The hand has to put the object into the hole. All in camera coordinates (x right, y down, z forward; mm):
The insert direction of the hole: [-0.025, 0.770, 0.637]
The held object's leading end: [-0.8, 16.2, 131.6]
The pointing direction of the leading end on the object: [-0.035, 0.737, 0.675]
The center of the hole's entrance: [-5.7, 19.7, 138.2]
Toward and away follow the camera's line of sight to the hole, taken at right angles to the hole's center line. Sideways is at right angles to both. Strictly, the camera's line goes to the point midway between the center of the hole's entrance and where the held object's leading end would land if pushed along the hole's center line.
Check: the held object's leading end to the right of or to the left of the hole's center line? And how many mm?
4.7 mm right
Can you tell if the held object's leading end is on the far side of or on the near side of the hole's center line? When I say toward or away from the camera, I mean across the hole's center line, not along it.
near side
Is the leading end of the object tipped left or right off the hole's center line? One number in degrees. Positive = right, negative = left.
-1
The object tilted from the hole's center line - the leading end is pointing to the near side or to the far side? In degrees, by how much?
3° to the far side
